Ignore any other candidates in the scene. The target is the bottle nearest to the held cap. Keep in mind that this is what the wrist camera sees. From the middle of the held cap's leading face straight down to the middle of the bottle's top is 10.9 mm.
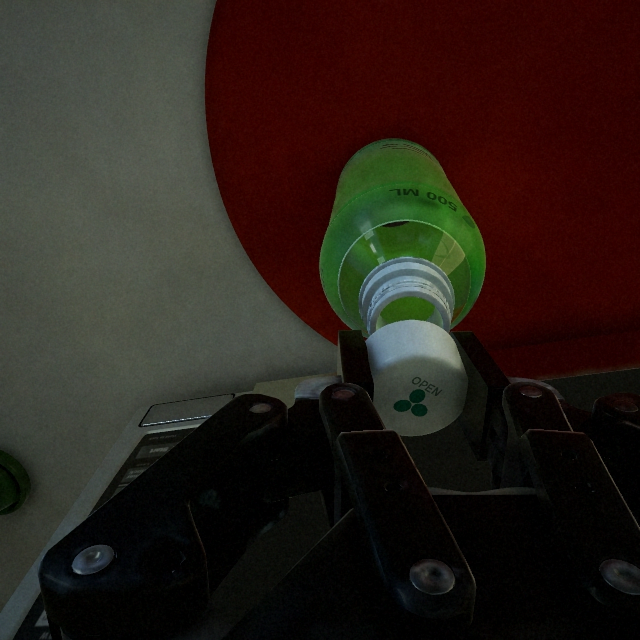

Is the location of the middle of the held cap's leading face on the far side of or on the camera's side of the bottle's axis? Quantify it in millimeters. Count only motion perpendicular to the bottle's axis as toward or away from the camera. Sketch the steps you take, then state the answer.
Leading end at x=406, y=360, bottle at x=409, y=327
Gap along the axis ≈ 10.9 mm
Pushed straight on, it lands at x=405, y=343
Its miss has a component of 15.5 px away from the camera
Scale that way ≈ 2.88 px/mm
Offset = 15.5 / 2.88 = 5.4 mm
Final answer: Far side, 5.4 mm

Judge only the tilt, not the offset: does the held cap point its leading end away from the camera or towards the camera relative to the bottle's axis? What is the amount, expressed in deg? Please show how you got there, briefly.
If it were straight, the held cap would be seen about 29° from end-on
It's seen about 37° from end-on
Its back end leans 37 - 29 = 8° away from the camera, so its leading end points towards the camera
Final answer: Towards, 8 degrees

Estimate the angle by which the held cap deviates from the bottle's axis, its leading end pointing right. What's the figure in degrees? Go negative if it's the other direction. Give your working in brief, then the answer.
Leading end at x=406, y=360
10 mm back along its center line: x=411, y=381
If it were straight, that would be at x=408, y=377
The difference has a component of 2.4 px right
At about 3.59 px/mm, that's 2.4 / 3.59 = 0.7 mm
Its back end leans asin(0.7 / 10) = 4° that way, so its leading end points left
Final answer: -4
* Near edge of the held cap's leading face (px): x=402, y=318
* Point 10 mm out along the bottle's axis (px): x=411, y=342
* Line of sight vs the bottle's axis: 25 degrees
